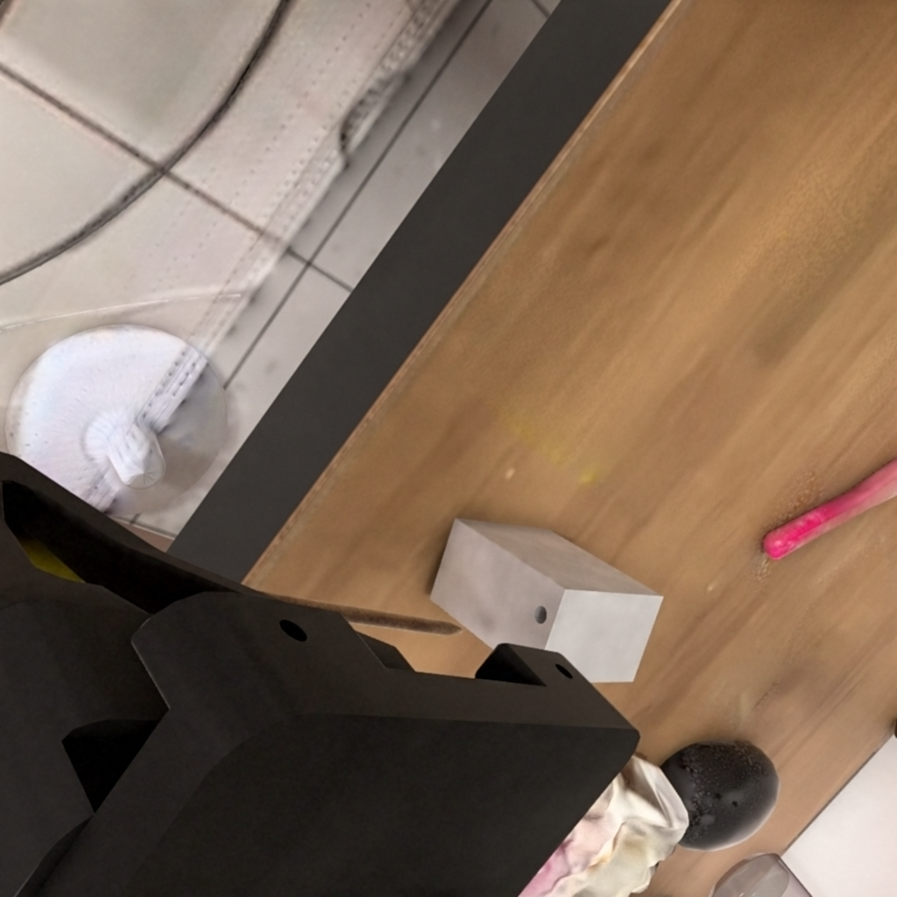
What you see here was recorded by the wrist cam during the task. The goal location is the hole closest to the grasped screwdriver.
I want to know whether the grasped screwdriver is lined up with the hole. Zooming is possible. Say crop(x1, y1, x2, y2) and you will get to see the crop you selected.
crop(360, 550, 570, 760)
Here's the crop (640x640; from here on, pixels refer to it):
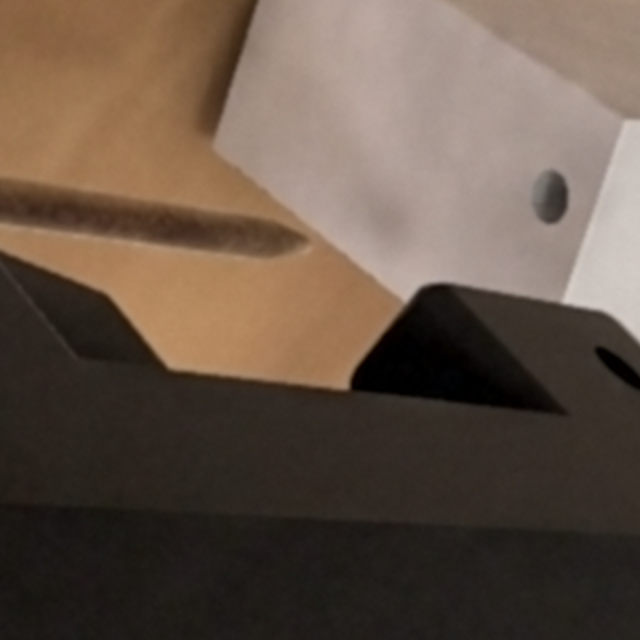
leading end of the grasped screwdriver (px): (306, 244)
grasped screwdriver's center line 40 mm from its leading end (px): (67, 206)
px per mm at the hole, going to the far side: 7.0
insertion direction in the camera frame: [0.78, 0.14, 0.61]
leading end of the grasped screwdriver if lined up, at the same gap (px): (369, 188)
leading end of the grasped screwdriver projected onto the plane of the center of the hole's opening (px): (486, 250)
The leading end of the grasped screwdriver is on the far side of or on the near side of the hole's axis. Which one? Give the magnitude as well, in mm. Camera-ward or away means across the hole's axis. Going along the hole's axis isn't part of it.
far side, 9.2 mm
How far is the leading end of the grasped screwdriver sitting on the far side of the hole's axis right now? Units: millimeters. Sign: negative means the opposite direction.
9.2
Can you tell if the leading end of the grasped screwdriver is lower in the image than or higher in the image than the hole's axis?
lower
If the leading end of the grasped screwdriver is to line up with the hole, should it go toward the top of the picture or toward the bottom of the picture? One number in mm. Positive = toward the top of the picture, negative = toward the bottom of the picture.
5.5
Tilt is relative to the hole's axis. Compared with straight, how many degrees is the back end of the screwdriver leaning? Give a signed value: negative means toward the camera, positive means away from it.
-19.7°
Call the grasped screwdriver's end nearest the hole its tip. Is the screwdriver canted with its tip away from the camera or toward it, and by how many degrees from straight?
Tip away from the camera, 19.7°
